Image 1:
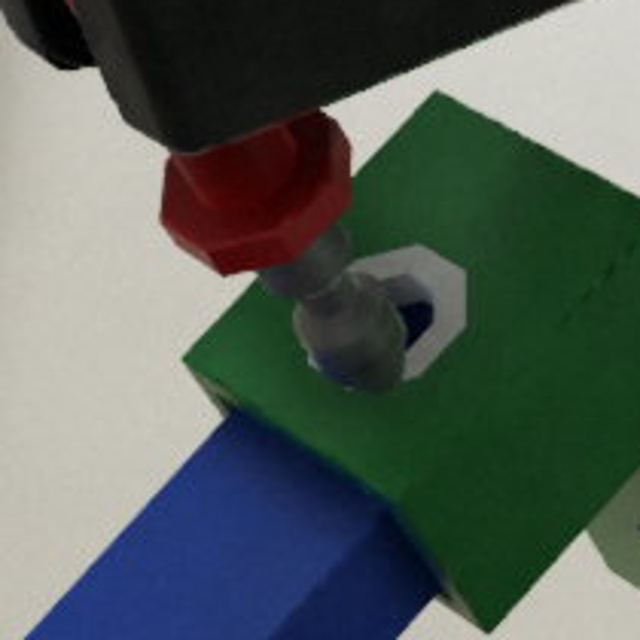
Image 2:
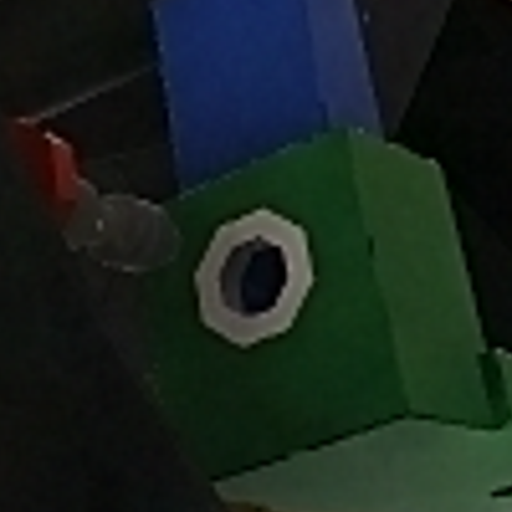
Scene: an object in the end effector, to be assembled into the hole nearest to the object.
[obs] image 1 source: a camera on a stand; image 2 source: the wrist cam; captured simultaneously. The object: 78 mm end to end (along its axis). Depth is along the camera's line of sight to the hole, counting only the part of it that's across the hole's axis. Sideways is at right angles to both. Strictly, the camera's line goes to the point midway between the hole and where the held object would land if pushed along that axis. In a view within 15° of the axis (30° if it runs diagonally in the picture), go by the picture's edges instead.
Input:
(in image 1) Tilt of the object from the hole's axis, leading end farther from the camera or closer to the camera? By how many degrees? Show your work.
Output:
If it were straight, the object would be seen about 43° from end-on
It's seen about 42° from end-on
Its back end leans 43 - 42 = 1° closer to the camera, so its leading end points farther from the camera
Final answer: farther, 1 degree
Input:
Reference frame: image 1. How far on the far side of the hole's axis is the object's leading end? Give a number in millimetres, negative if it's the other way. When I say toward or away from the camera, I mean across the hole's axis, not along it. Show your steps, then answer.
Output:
Image 1: leading end at (382, 377), hole at (387, 317)
Image 2: leading end at (167, 245), hole at (253, 277)
Let g be the gap along the axis, d the offset away from image 1's camera, and s the offset to the right in image 1
s ≈ -2.3 mm
In image 1 it looks -3.0 mm out along the axis: 0.69 g + 0.72 d + 0.01 s = -3.0
In image 2 it looks 7.7 mm out along the axis: 0.58 g - 0.79 d - 0.21 s = 7.7
Solving: g = 3.0 mm, d = -7.0 mm
Final answer: -7.0
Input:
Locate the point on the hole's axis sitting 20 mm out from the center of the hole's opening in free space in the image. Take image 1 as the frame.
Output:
(264, 124)
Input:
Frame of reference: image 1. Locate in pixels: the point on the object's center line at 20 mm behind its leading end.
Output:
(255, 183)
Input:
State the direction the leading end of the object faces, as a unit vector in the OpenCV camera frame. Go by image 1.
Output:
[0.36, 0.56, 0.75]
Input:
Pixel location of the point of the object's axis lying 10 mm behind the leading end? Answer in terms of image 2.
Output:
(92, 221)
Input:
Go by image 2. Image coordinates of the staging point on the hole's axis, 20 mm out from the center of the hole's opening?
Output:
(103, 231)
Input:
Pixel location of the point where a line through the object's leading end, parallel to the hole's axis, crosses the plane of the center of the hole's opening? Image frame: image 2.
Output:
(188, 252)
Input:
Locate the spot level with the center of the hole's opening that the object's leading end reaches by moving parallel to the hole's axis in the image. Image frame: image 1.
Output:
(400, 403)
